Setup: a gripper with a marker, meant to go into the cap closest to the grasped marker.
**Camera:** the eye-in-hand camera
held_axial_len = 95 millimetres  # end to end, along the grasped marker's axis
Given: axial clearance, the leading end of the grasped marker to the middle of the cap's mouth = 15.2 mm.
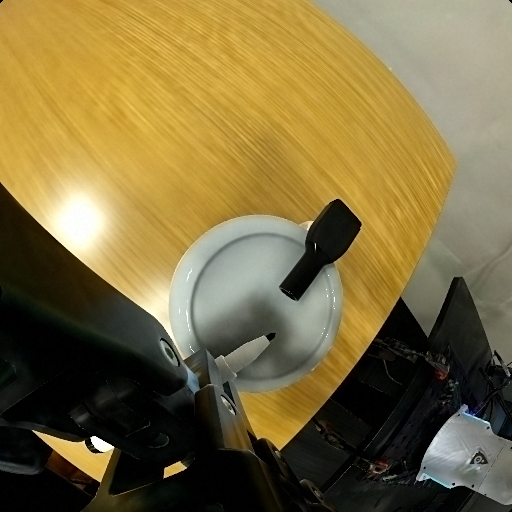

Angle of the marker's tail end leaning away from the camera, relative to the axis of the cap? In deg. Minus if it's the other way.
-5
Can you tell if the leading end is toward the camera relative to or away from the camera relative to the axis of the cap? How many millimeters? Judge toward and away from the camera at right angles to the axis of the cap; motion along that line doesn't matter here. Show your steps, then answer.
Leading end at (275, 332), cap at (288, 294)
Gap along the axis ≈ 15.2 mm
Pushed straight in, it lands at (300, 300)
Its miss has a component of 2.2 px toward the camera
Scale that way ≈ 0.48 px/mm
Offset = 2.2 / 0.48 = 4.6 mm
Final answer: toward, 4.6 mm
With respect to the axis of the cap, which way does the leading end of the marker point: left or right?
right
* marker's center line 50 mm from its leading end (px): (167, 404)
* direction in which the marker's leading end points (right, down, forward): [0.81, -0.54, 0.23]
